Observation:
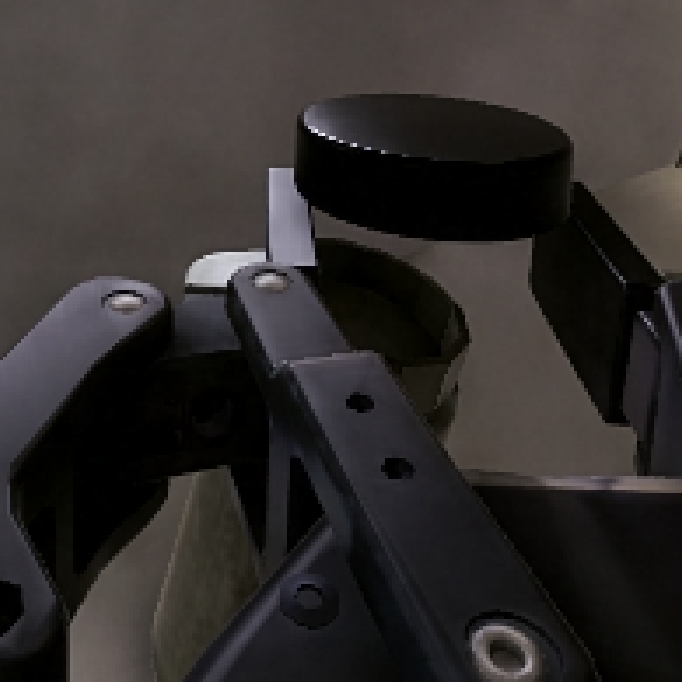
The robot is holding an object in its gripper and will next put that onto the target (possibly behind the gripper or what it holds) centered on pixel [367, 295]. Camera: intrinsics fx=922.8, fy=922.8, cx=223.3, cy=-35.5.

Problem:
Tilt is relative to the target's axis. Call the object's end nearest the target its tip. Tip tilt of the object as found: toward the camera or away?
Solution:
As found, the tip is tilted 4° toward the camera.
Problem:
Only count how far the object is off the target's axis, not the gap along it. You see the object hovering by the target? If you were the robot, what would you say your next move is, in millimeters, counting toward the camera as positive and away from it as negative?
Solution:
-9.0 mm
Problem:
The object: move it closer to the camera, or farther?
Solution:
Farther
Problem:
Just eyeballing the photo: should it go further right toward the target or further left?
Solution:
It should go further left.
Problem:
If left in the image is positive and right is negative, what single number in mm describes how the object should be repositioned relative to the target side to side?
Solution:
+4.2 mm
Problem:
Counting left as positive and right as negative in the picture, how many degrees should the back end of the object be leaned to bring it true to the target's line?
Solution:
-14°
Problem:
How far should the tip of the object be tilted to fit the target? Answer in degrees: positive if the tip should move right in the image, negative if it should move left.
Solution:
-14°
